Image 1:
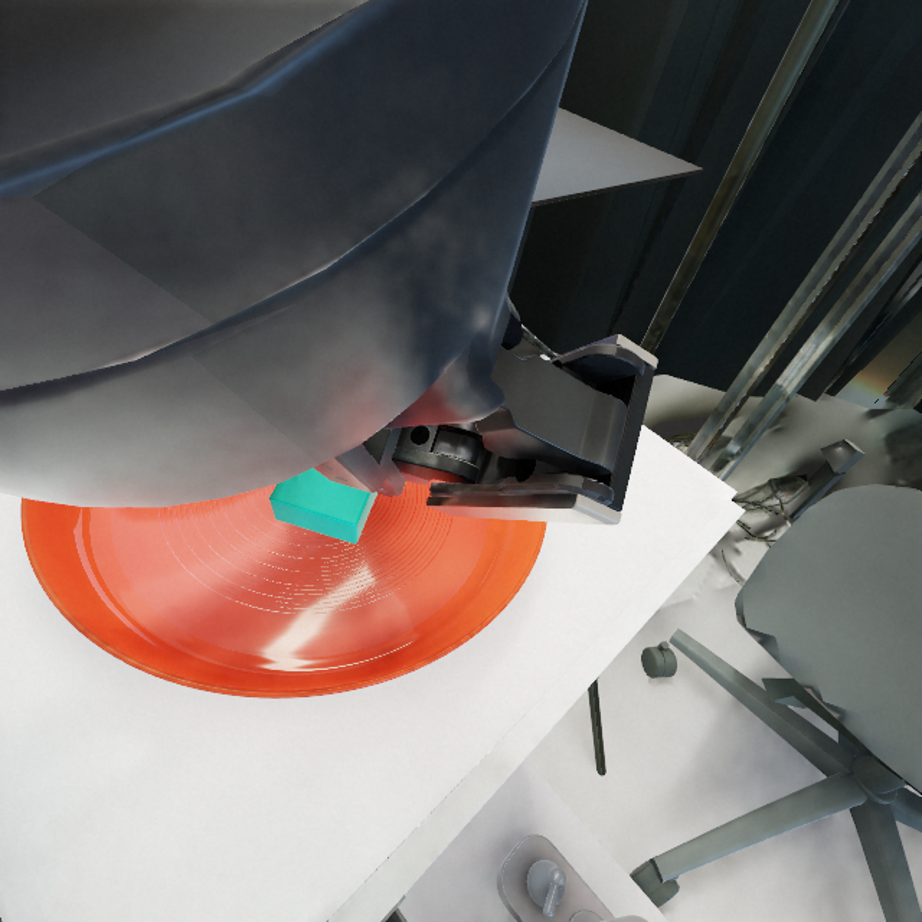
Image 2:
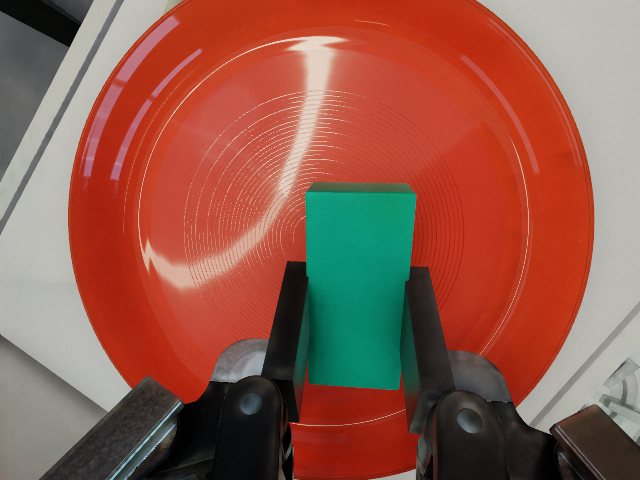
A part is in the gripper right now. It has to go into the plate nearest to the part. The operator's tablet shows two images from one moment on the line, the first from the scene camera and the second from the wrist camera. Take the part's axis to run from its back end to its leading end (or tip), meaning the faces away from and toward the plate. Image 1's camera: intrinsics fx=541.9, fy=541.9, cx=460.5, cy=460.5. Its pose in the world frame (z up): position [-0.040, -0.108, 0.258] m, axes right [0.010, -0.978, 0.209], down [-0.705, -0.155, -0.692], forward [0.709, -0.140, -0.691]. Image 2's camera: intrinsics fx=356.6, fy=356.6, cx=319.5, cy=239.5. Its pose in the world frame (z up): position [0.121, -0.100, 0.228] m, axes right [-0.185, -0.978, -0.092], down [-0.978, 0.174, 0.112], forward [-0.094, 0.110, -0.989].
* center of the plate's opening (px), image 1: x=315, y=454
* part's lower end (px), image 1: x=349, y=458
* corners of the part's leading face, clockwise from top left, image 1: x=343, y=385, x=413, y=406, x=356, y=545, x=274, y=520
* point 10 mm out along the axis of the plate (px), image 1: x=316, y=435
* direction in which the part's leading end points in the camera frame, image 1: [-0.15, 0.53, 0.83]
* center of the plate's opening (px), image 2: x=311, y=244
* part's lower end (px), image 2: x=356, y=277
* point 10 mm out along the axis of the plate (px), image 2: x=308, y=248
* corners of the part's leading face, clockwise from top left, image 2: x=311, y=181, x=409, y=182, x=394, y=360, x=313, y=355
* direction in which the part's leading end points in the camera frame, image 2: [0.10, -0.33, 0.94]
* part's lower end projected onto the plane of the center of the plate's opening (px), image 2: x=356, y=270
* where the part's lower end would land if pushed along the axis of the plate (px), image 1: x=347, y=482
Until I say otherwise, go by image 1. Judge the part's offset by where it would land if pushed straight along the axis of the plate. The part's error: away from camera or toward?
Toward the camera.
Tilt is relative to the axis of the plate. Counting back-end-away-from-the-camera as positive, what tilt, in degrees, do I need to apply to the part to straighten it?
11.9 degrees
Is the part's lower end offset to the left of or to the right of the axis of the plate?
right
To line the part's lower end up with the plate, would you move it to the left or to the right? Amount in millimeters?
left, 12.1 mm
